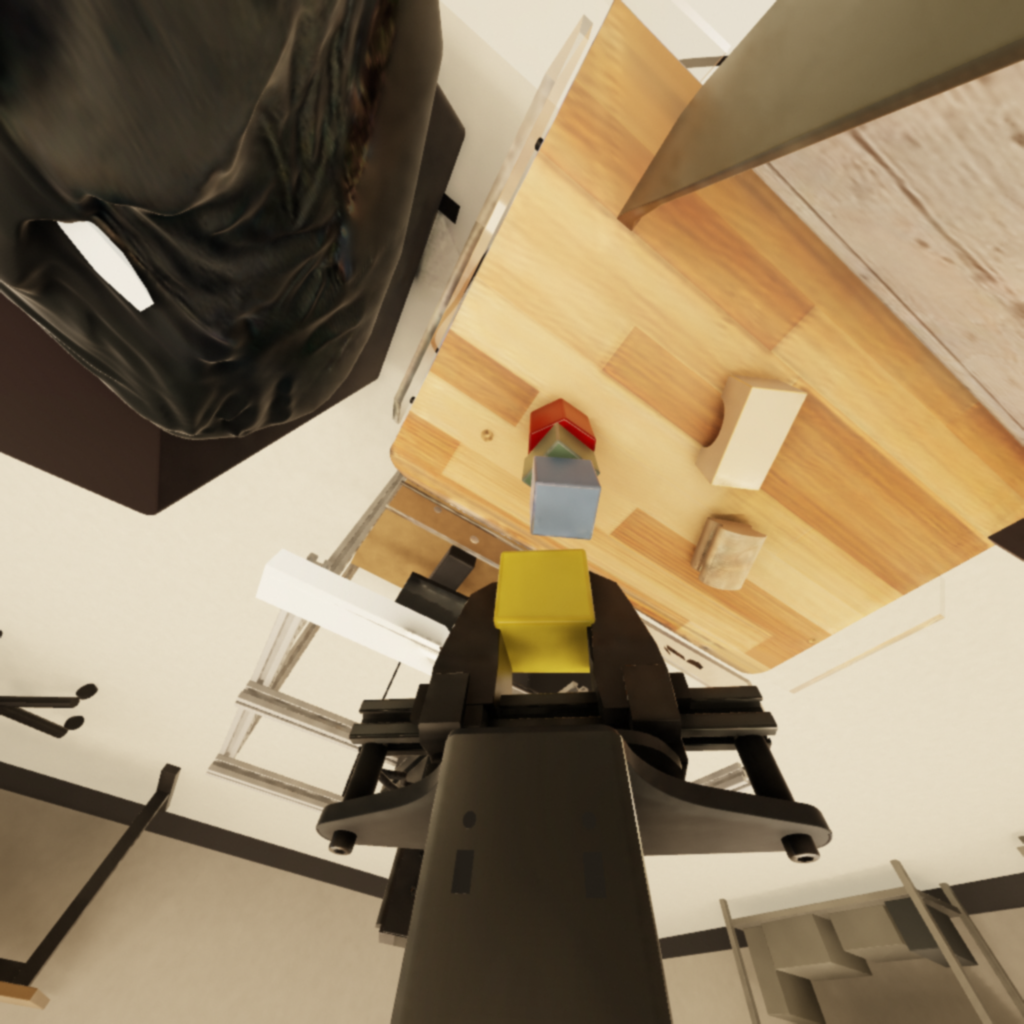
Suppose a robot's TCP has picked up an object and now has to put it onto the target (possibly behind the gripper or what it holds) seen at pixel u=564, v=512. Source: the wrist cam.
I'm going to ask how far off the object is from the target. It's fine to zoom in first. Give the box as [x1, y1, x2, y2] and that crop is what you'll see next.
[430, 450, 690, 710]
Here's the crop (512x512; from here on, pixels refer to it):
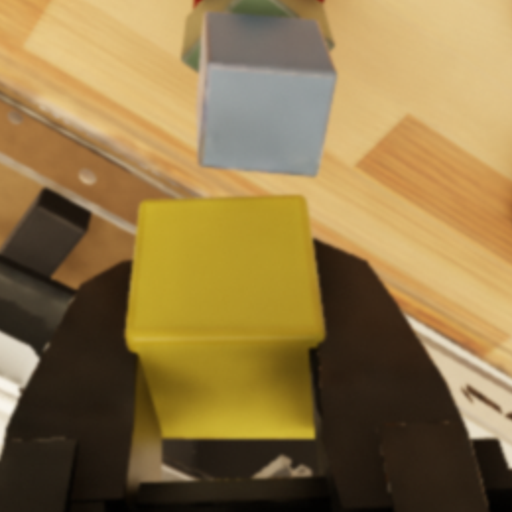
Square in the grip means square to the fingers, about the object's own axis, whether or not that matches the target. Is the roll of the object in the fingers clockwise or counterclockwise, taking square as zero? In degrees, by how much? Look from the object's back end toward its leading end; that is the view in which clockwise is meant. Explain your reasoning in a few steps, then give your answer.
Across its leading end, its midline runs from [149, 251] to [306, 247]
Square in the fingers, that would run from [150, 254] to [306, 245]
So it's rolled about 2° clockwise
=> 2° clockwise
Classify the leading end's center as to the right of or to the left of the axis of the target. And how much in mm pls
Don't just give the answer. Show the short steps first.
Leading end at [227, 249], target at [264, 123]
Gap along the axis ≈ 42.1 mm
Pushed straight on, it lands at [229, 127]
Its miss has a component of 35.1 px left
Scale that way ≈ 4.35 px/mm
Offset = 35.1 / 4.35 = 8.1 mm
=> 8.1 mm left
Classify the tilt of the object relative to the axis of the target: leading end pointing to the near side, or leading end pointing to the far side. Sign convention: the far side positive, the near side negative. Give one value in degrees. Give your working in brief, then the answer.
Leading end at [227, 249]
20 mm back along its center line: [226, 342]
If it were straight, that would be at [225, 333]
The difference has a component of 10.1 px to the far side
At about 4.25 px/mm, that's 10.1 / 4.25 = 2.4 mm
Its back end leans asin(2.4 / 20) = 7° that way, so its leading end points to the near side
=> -7
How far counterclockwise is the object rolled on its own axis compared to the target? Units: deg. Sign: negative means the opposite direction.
9
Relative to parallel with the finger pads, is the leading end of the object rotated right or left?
right
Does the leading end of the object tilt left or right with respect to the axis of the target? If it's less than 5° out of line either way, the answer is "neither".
neither
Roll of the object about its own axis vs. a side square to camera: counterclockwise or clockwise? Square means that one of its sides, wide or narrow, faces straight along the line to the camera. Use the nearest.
counterclockwise
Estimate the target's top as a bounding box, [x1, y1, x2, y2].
[196, 62, 339, 180]
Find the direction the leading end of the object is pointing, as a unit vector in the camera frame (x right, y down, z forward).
[0.07, -0.63, 0.77]
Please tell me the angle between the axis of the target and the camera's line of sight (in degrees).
32
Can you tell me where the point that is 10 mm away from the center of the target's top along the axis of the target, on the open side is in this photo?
[265, 148]
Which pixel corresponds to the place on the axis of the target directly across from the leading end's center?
[271, 246]
